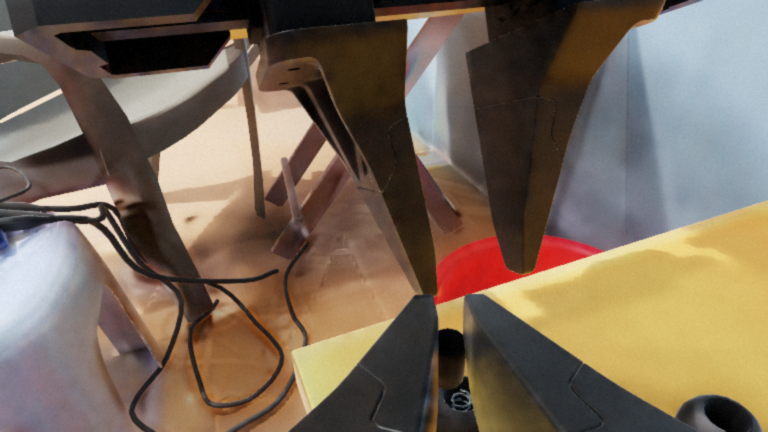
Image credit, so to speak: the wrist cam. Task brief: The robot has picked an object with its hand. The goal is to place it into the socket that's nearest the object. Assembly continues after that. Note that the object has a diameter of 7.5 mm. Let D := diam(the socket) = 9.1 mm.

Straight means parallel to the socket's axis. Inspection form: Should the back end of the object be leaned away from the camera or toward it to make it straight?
The back end should be leaned 9° away from the camera.
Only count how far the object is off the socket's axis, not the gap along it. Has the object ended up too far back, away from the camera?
No
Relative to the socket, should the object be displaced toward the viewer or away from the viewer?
Away from the viewer
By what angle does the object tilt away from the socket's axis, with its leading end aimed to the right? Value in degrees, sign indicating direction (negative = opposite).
-1
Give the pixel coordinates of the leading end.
(446, 375)
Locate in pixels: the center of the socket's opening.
(462, 394)
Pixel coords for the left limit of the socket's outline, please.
(442, 392)
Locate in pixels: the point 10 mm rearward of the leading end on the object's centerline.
(448, 349)
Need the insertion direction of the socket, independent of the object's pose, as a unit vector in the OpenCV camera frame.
[0.04, 0.85, 0.53]
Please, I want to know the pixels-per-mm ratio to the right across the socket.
4.3
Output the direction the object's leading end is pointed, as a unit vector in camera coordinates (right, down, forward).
[0.04, 0.76, 0.65]
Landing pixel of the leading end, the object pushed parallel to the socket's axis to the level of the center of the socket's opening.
(445, 398)
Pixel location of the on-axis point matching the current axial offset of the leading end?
(463, 371)
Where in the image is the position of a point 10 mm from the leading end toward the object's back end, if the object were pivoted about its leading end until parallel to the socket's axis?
(447, 343)
